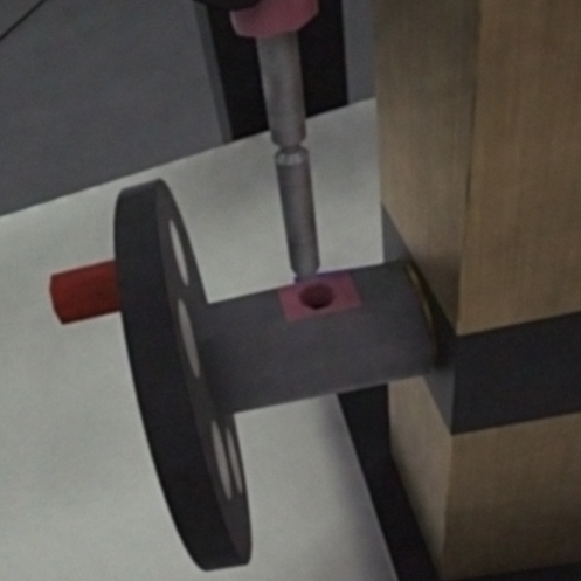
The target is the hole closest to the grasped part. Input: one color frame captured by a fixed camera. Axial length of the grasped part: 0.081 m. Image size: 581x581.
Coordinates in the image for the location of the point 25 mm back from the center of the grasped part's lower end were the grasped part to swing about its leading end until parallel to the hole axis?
[291, 180]

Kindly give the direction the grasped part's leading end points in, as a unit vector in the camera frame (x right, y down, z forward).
[0.25, 0.73, 0.64]

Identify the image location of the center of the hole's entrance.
[317, 295]

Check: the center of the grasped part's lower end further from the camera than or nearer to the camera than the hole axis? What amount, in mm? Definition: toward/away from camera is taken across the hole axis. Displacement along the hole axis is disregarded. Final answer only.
3 mm nearer

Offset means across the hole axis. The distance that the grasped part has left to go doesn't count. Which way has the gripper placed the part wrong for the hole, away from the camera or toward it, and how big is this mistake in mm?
Toward the camera, 3 mm.

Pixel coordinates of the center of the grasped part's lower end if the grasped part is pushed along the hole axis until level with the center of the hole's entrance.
[311, 307]

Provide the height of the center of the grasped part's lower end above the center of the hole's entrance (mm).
9

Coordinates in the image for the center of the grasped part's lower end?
[306, 276]

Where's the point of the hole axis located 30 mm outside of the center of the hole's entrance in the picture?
[302, 187]

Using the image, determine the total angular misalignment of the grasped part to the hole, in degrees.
1
